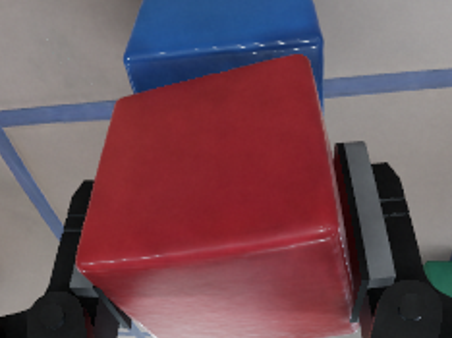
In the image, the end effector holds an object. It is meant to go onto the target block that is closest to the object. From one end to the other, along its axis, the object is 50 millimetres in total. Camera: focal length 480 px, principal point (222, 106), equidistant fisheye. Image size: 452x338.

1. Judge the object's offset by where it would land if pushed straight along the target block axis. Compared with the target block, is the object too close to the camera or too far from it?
Too far

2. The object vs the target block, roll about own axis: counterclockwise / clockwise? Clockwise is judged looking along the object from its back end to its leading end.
counterclockwise

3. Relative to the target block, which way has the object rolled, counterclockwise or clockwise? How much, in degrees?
counterclockwise, 10°

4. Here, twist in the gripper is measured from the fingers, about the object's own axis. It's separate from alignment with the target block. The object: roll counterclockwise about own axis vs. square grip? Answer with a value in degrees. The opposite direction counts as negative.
11

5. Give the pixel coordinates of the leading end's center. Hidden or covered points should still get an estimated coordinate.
(234, 140)

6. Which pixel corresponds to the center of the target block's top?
(232, 123)

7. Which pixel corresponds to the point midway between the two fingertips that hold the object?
(234, 185)

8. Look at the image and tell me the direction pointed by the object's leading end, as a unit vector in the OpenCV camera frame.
[0.02, -0.66, 0.75]

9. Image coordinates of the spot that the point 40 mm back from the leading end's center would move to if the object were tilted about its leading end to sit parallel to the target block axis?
(233, 272)
